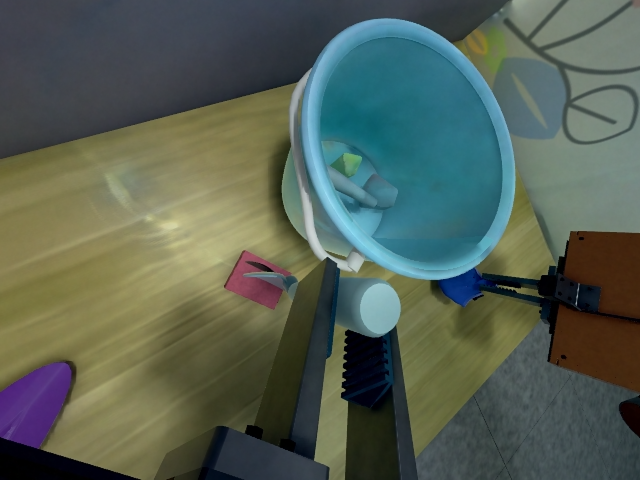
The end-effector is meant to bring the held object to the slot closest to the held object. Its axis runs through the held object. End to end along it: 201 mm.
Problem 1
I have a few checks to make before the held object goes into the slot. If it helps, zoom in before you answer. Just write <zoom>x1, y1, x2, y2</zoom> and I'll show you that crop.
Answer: <zoom>210, 210, 310, 310</zoom>
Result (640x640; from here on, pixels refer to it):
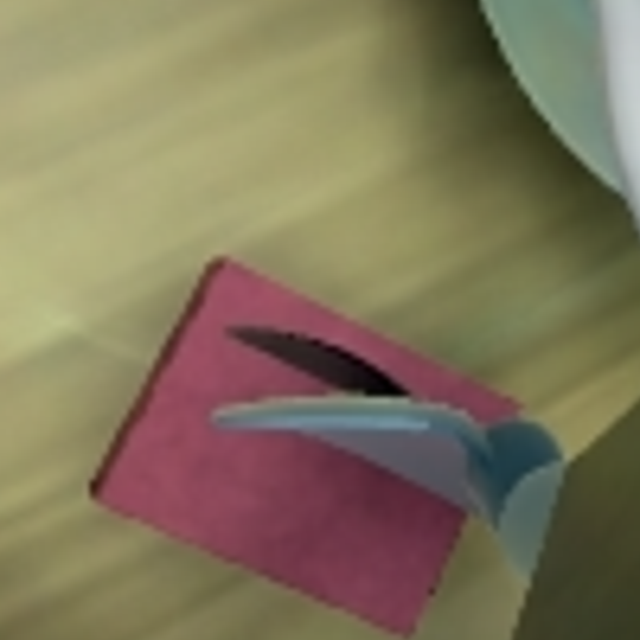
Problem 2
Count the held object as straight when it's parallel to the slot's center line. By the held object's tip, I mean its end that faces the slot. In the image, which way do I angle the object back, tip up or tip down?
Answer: Tip up
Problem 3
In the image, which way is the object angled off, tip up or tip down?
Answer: Tip down
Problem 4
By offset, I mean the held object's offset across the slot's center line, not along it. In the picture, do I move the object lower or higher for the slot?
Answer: Move it higher in the picture.
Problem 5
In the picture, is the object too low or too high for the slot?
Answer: It's too low in the picture.
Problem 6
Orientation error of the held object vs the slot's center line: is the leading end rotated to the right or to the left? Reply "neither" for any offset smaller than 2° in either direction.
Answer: neither
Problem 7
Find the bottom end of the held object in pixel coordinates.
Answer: [375, 458]
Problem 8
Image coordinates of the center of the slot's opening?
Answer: [345, 370]
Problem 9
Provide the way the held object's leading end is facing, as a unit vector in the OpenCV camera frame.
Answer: [-0.40, 0.13, 0.91]
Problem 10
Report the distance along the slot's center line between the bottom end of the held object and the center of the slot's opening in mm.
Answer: Hard to tell from nearly end-on: roughly 0 to 32 mm. A side view would settle it.
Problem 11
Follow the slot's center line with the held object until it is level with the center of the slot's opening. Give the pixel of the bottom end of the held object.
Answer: [348, 447]
